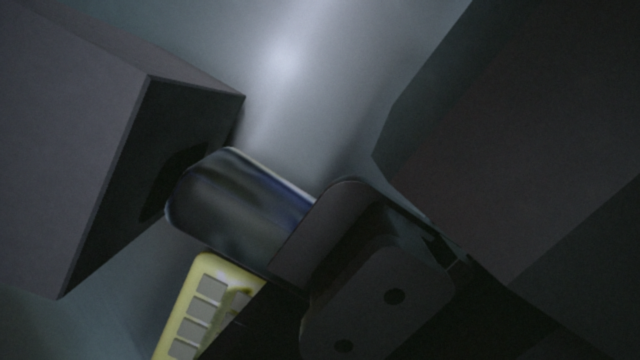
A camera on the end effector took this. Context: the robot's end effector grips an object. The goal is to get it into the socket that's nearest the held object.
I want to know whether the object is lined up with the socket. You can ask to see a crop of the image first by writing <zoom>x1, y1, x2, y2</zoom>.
<zoom>40, 0, 330, 290</zoom>
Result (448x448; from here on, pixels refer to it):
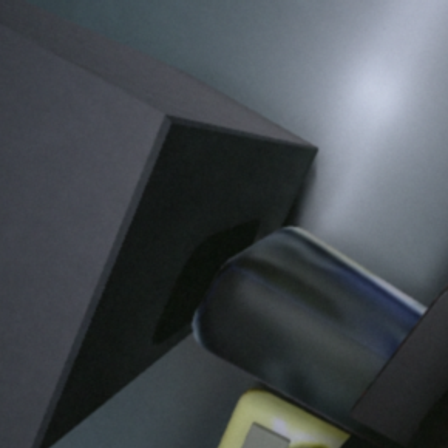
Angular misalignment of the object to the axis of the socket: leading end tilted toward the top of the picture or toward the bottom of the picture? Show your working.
Leading end at [237, 268]
30 mm back along its center line: [333, 325]
If it were straight, that would be at [337, 317]
The difference has a component of 9.8 px toward the bottom of the picture
At about 3.56 px/mm, that's 9.8 / 3.56 = 2.8 mm
Its back end leans asin(2.8 / 30) = 5° that way, so its leading end points toward the top of the picture
Answer: Up
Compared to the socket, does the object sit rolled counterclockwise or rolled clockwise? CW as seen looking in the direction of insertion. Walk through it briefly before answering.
Across its leading end, its midline runs from [221, 297] to [254, 238]
Matched to the socket, that would run from [219, 299] to [256, 237]
So it's rolled about 7° counterclockwise
Answer: Counterclockwise
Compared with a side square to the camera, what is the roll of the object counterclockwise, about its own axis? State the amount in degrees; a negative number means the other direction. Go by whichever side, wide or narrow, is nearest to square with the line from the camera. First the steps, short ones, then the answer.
Across its leading end, its midline runs from [221, 297] to [254, 238]
Square to the camera, that would run from [214, 301] to [260, 237]
So it's rolled about 30° counterclockwise
Answer: 30
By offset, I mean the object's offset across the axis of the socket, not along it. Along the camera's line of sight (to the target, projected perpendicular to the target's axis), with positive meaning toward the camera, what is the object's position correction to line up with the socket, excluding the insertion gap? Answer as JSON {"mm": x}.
{"mm": 2.8}
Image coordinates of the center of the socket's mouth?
[215, 273]
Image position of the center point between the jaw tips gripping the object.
[434, 356]
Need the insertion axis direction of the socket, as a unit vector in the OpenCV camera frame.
[-0.86, -0.46, -0.20]
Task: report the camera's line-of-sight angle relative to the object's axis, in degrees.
78
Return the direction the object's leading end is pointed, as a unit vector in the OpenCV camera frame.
[-0.82, -0.54, -0.18]
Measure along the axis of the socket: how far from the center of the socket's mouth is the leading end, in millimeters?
3.7 mm
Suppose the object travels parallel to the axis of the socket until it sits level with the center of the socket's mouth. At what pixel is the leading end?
[224, 262]
